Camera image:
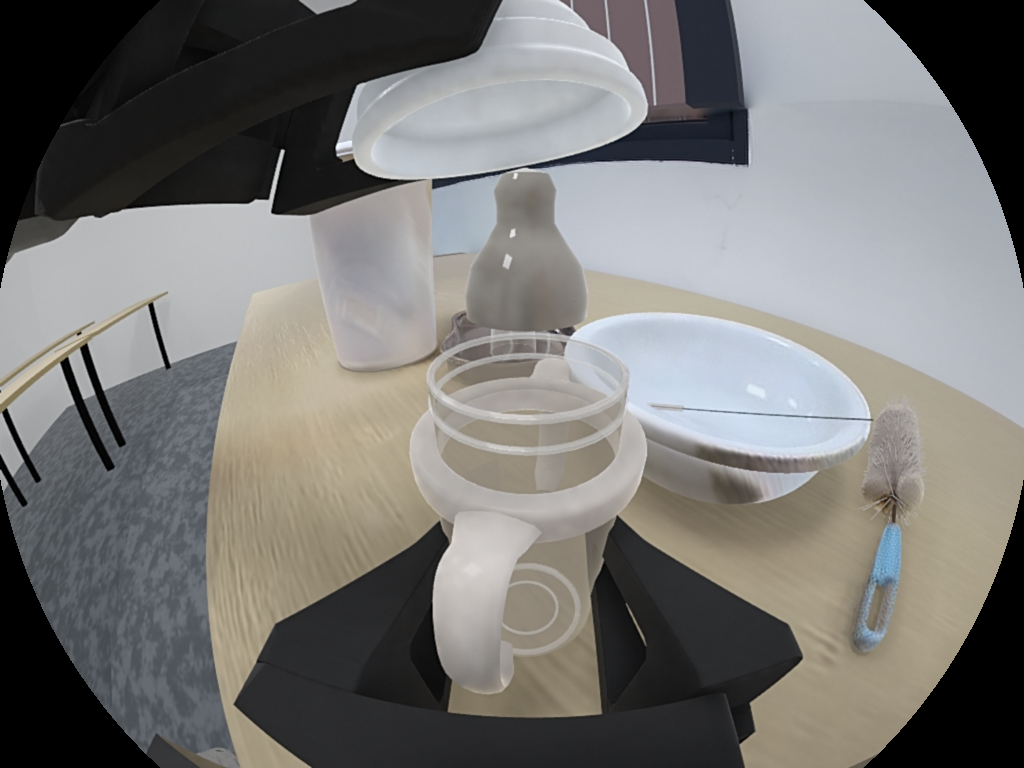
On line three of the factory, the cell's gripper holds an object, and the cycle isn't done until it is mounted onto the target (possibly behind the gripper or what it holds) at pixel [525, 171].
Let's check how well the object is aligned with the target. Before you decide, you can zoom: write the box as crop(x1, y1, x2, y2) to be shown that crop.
crop(290, 0, 800, 510)
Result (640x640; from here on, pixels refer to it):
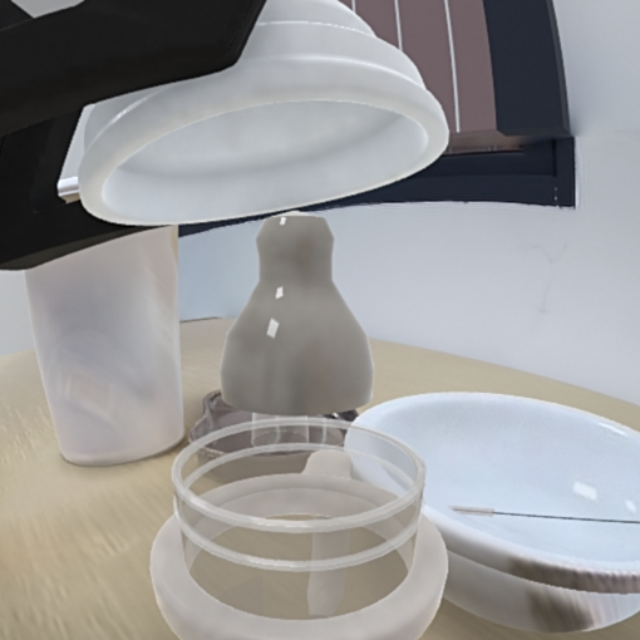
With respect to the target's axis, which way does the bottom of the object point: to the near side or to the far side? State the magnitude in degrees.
5° to the near side
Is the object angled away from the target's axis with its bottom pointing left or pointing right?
Right
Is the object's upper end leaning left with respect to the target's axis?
Yes
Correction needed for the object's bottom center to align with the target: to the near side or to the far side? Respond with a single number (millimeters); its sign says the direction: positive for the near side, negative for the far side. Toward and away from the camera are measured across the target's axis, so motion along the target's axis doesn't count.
-5.7
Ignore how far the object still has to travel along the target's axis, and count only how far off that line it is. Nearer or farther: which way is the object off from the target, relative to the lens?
Nearer
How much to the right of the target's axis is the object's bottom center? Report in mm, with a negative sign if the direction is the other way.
-4.0
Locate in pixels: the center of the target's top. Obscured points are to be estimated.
(294, 215)
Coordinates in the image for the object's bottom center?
(266, 175)
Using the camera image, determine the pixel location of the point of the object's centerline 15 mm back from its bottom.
(248, 90)
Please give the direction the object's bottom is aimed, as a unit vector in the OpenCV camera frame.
[0.18, 0.92, 0.36]
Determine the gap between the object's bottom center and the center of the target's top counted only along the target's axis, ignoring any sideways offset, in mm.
5.4
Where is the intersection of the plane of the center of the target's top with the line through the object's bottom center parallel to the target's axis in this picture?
(267, 210)
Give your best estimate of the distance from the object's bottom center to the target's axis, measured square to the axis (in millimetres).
7.0
